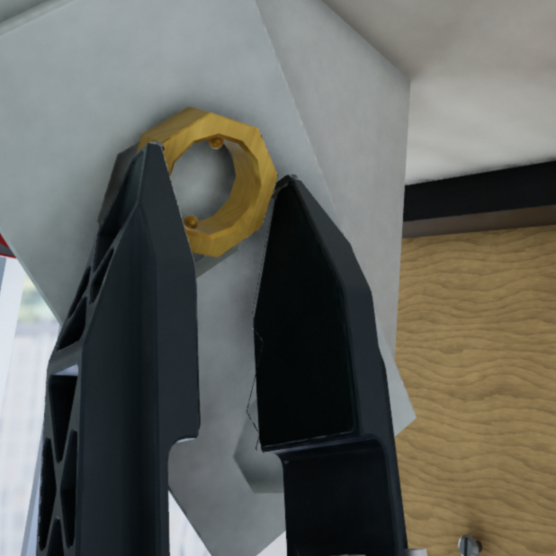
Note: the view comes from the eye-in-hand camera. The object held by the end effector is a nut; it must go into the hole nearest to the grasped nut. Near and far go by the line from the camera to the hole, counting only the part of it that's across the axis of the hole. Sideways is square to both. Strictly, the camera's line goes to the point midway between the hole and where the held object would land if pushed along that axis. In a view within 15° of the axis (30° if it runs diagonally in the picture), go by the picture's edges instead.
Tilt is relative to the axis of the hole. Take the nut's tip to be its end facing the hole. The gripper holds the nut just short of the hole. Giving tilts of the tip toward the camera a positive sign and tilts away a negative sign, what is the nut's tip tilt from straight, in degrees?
+2°

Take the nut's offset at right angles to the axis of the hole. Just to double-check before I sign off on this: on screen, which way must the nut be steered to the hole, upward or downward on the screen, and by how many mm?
Downward, 6.2 mm

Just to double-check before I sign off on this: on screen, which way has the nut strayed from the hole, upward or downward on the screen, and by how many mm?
Upward, 6.2 mm

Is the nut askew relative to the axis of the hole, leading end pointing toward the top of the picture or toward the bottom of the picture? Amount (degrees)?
1° down
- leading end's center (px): (192, 176)
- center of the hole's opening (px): (181, 205)
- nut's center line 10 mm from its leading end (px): (215, 187)
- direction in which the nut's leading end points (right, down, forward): [-0.52, -0.22, 0.82]
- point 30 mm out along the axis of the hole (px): (249, 247)
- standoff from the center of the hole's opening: 1.7 mm
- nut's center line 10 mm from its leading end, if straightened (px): (213, 187)
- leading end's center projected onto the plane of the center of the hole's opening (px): (189, 175)
